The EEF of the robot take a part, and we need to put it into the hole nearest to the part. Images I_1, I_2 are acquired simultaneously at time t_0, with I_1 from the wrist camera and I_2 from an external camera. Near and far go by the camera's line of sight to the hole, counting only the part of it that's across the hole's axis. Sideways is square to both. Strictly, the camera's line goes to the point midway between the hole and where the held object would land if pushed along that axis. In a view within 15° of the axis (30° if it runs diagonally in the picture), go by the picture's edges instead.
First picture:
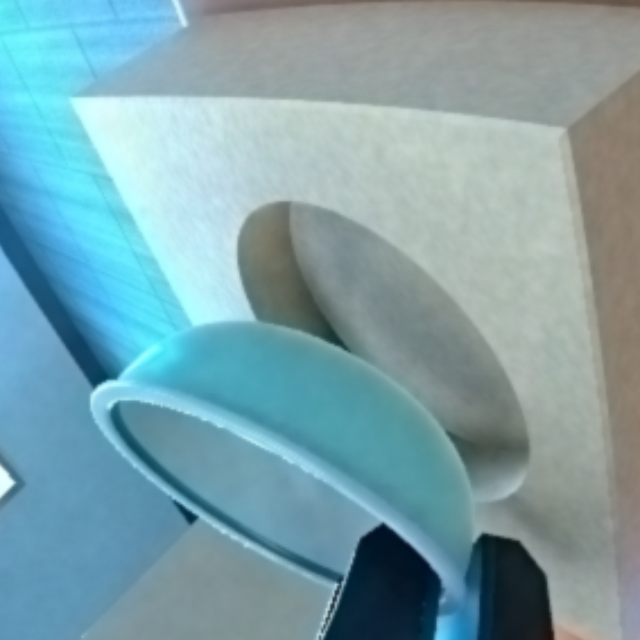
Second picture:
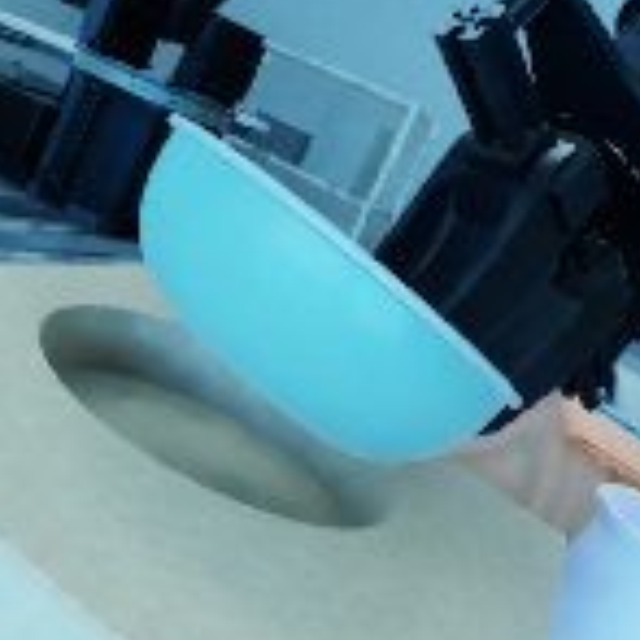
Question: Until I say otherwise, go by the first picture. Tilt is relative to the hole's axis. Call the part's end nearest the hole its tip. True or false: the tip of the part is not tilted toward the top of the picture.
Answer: False

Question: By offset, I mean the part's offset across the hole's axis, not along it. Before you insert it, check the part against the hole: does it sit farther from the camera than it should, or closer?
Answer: Farther

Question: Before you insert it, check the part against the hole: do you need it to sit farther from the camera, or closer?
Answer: Closer

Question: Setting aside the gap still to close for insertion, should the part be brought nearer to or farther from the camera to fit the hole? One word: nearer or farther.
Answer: nearer

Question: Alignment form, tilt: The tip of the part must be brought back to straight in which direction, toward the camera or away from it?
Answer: The tip must be brought back 2° toward the camera.

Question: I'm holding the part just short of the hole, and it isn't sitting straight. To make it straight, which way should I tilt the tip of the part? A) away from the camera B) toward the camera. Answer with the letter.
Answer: B

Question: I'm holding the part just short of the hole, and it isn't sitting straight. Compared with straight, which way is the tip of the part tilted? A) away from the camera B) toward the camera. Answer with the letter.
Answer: A
